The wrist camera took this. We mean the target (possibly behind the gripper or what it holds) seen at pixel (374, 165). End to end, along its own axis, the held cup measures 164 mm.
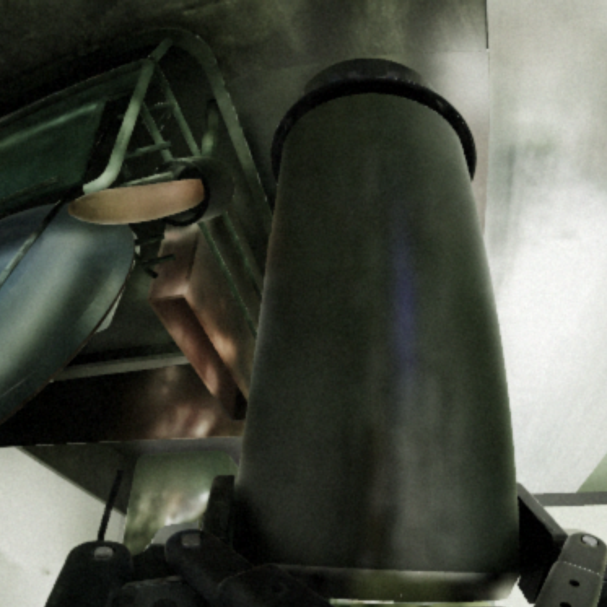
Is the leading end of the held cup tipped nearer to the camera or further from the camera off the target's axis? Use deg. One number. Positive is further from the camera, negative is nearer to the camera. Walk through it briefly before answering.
If it were straight, the held cup would be seen about 35° from end-on
It's seen about 45° from end-on
Its rear end leans 45 - 35 = 10° further from the camera, so its leading end points nearer to the camera
Final answer: -10

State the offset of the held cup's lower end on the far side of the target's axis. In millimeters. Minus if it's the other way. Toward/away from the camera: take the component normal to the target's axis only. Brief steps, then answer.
Leading end at (373, 160), target at (374, 165)
Gap along the axis ≈ 9.4 mm
Pushed straight in, it lands at (371, 148)
Its miss has a component of 17.3 px nearer to the camera
Scale that way ≈ 1.93 px/mm
Offset = 17.3 / 1.93 = 9.0 mm
Final answer: -9.0

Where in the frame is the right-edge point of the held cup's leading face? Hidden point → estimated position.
(463, 159)

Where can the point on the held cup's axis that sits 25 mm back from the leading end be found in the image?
(376, 207)

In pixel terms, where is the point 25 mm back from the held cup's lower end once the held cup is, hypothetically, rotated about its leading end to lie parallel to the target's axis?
(377, 198)
